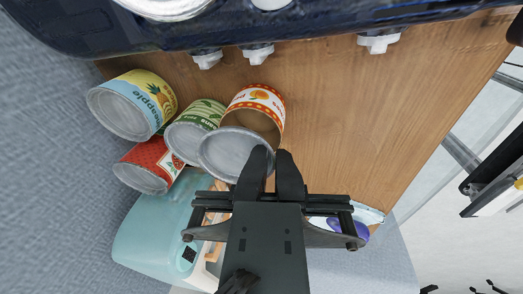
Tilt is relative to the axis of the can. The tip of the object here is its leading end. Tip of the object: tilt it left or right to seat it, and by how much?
Right by 5°

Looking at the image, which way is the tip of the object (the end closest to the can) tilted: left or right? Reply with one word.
left

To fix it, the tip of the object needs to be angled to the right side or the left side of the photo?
It needs to be angled to the right side.

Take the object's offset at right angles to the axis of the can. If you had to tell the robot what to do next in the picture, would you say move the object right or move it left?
I'd say move it right.

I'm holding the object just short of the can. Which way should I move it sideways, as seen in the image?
Right.

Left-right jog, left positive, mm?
-4 mm

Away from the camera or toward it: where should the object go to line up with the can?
Away from it

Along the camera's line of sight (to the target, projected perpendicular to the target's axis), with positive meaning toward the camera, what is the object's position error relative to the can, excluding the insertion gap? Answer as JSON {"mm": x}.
{"mm": 2}

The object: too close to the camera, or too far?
Too close
